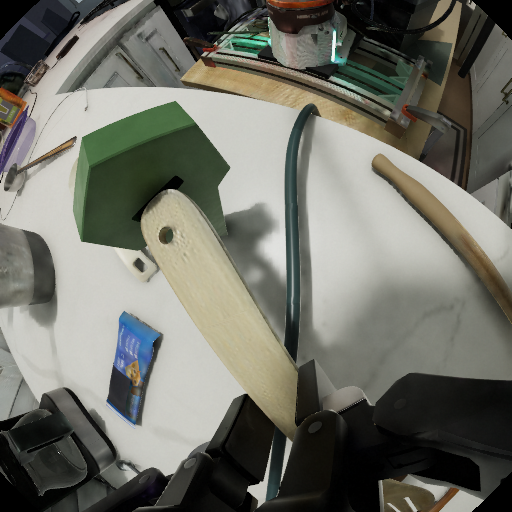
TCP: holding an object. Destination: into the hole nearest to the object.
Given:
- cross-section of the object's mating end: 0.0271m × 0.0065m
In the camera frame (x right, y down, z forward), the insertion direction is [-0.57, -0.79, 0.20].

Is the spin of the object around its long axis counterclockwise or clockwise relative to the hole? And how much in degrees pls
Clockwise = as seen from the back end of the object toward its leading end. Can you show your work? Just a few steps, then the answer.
Across its leading end, its midline runs from (145, 209) to (168, 187)
Matched to the hole, that would run from (145, 209) to (168, 188)
So it's rolled about 1° counterclockwise
Final answer: 1° counterclockwise

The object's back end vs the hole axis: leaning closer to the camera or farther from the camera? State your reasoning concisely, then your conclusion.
If it were straight, the object would be seen about 53° from end-on
It's seen about 59° from end-on
Its back end leans 59 - 53 = 6° farther from the camera, so its leading end points closer to the camera
Final answer: farther

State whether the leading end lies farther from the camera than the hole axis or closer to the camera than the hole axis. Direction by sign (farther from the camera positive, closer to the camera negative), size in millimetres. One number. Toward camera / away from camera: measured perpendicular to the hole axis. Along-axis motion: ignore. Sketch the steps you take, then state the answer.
Leading end at (156, 198), hole at (157, 200)
Gap along the axis ≈ 2.0 mm
Pushed straight in, it lands at (155, 195)
Its miss has a component of 5.4 px closer to the camera
Scale that way ≈ 1.31 px/mm
Offset = 5.4 / 1.31 = 4.1 mm
Final answer: -4.1

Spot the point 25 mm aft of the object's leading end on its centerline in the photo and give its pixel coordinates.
(183, 244)

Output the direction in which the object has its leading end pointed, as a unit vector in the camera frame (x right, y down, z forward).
[-0.57, -0.82, 0.10]

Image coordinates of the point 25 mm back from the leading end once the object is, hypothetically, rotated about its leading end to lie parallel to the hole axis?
(181, 242)
